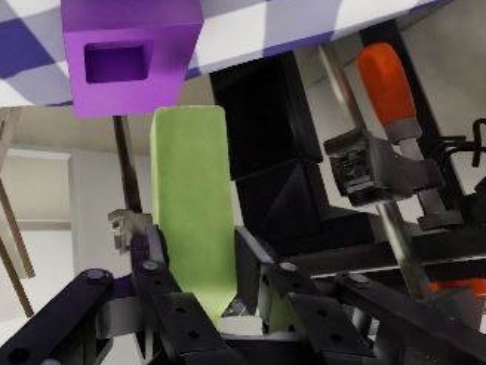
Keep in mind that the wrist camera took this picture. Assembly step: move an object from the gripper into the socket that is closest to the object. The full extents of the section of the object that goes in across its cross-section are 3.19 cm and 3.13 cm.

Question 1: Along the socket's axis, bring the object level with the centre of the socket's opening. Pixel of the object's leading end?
[174, 58]

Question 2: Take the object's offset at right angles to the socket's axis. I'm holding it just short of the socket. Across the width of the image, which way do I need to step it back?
To the left.

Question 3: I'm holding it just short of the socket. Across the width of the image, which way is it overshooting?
To the right.

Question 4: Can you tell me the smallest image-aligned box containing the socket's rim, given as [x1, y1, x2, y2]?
[82, 38, 155, 84]

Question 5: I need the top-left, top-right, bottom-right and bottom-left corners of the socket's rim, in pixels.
[82, 43], [155, 38], [147, 79], [86, 84]

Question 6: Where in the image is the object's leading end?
[184, 117]

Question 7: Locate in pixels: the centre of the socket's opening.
[118, 63]

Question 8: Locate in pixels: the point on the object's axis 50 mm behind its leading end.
[190, 218]

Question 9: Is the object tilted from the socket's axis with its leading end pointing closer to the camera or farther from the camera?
closer

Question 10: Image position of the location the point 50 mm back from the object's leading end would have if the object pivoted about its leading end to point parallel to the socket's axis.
[201, 216]

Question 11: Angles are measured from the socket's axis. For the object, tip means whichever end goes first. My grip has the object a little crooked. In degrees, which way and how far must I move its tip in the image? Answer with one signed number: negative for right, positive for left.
6°

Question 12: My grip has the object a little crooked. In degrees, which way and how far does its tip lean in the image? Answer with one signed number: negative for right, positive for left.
-6°

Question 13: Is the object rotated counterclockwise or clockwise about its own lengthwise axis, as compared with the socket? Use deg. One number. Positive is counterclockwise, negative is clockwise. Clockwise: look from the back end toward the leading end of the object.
+3

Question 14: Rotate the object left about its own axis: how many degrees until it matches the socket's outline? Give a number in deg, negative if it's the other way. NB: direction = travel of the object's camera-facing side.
-3

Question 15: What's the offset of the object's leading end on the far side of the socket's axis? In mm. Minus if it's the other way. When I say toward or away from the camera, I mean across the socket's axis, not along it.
+5.6

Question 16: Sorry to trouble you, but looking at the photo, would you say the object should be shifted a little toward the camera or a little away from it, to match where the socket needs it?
toward

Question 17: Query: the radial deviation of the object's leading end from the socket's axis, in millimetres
29.5 mm
